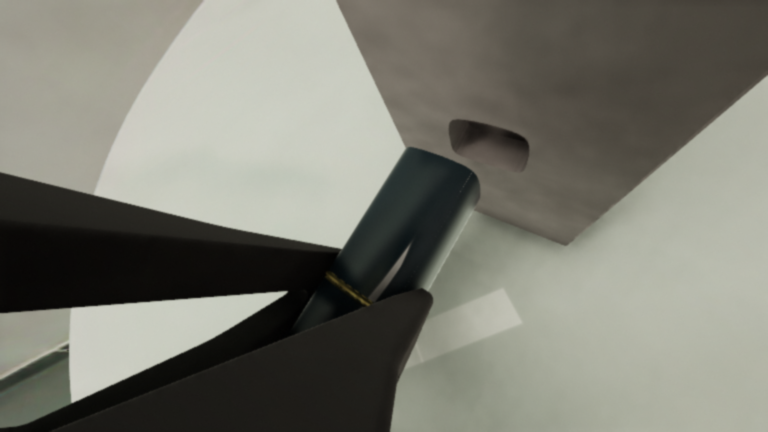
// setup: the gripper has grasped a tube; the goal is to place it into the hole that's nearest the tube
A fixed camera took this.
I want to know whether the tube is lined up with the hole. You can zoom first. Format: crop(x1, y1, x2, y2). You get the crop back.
crop(260, 0, 650, 390)
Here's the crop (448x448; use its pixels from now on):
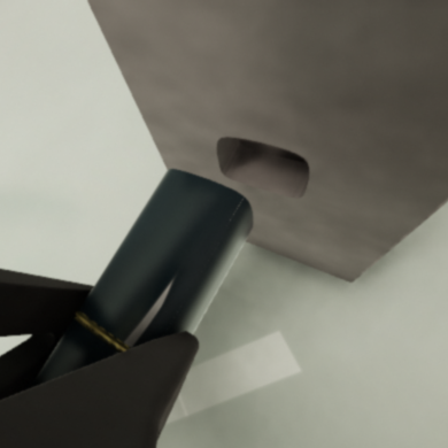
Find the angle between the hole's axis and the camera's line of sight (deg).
60.7°
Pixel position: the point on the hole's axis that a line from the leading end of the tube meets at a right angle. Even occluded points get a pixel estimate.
(235, 215)
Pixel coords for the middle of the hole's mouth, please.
(259, 168)
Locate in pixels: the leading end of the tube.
(209, 198)
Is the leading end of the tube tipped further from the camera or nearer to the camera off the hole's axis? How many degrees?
Further, 0.8°
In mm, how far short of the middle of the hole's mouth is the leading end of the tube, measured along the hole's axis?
13 mm
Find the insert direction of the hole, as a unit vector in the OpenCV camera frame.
[0.48, -0.87, 0.14]
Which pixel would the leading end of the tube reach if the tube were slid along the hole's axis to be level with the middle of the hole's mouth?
(235, 151)
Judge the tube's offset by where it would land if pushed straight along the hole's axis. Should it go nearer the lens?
No
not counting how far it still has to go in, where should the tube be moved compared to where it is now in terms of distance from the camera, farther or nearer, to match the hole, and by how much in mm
farther, 2 mm
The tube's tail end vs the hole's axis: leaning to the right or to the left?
Left
